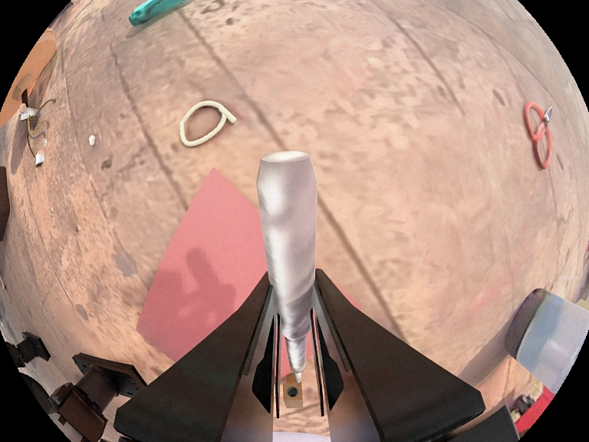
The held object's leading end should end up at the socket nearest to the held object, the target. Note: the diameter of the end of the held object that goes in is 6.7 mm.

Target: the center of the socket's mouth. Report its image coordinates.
[292, 391]
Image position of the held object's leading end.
[298, 380]
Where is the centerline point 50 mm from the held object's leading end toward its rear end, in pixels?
[297, 358]
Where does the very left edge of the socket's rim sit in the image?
[287, 392]
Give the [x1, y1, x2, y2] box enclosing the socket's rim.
[287, 387, 297, 396]
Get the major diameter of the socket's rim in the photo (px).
11 px
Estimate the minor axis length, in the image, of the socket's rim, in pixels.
9 px
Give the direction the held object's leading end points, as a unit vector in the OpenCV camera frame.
[0.03, 0.86, 0.50]
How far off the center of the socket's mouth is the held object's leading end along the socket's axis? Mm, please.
Unclear from nearly end-on: probably 0 to 22 mm. A look from the side would help.
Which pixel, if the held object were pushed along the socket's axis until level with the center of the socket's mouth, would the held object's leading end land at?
[298, 384]
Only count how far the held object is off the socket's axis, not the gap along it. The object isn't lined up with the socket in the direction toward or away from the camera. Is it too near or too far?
Too far
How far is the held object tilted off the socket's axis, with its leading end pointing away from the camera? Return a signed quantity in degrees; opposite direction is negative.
0
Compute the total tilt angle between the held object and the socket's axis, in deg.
0°
